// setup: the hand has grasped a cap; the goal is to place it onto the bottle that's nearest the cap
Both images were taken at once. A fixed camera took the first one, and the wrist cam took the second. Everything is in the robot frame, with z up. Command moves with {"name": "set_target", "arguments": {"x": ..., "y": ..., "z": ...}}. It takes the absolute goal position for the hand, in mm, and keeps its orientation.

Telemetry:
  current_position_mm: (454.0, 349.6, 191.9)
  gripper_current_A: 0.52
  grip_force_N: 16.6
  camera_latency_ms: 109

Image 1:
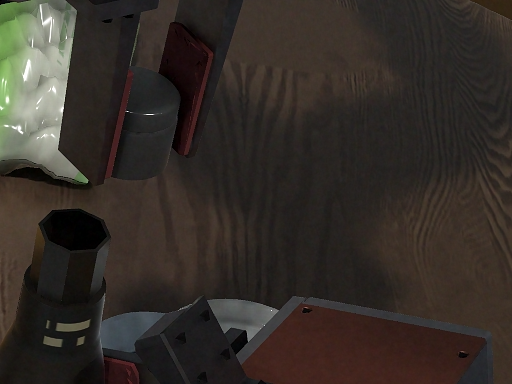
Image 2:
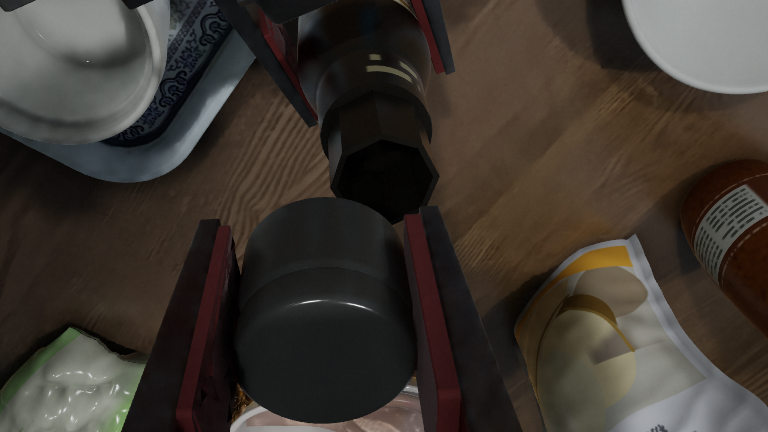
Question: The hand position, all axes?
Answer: (454.0, 349.6, 191.9)
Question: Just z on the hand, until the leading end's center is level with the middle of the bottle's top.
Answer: {"name": "set_target", "arguments": {"x": 454.0, "y": 349.6, "z": 161.7}}
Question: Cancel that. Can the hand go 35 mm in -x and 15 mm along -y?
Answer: {"name": "set_target", "arguments": {"x": 419.0, "y": 334.6, "z": 191.9}}
